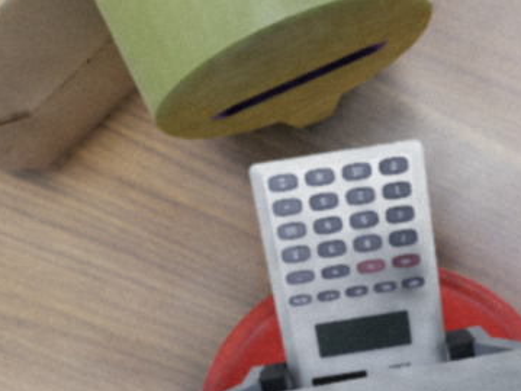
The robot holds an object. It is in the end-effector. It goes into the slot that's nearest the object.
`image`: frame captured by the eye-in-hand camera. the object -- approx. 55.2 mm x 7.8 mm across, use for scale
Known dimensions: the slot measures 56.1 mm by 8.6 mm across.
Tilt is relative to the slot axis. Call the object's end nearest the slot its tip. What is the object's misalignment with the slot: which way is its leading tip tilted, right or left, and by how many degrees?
Right, 14 degrees

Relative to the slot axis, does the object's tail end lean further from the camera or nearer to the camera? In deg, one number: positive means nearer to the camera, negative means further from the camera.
-1

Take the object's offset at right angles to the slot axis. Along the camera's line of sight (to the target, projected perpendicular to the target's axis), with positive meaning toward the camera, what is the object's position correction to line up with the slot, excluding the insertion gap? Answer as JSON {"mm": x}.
{"mm": -5.4}

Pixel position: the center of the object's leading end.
(334, 151)

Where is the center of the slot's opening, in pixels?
(299, 81)

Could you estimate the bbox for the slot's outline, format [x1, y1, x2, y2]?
[221, 45, 380, 116]

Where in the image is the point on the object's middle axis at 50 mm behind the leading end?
(358, 302)

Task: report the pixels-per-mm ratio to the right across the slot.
3.1

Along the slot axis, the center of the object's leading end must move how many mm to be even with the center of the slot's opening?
24.8 mm

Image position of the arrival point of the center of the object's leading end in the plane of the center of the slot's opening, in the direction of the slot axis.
(302, 74)

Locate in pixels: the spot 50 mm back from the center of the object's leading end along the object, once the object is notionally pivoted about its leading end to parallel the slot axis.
(394, 293)

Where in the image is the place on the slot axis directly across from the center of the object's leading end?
(330, 155)
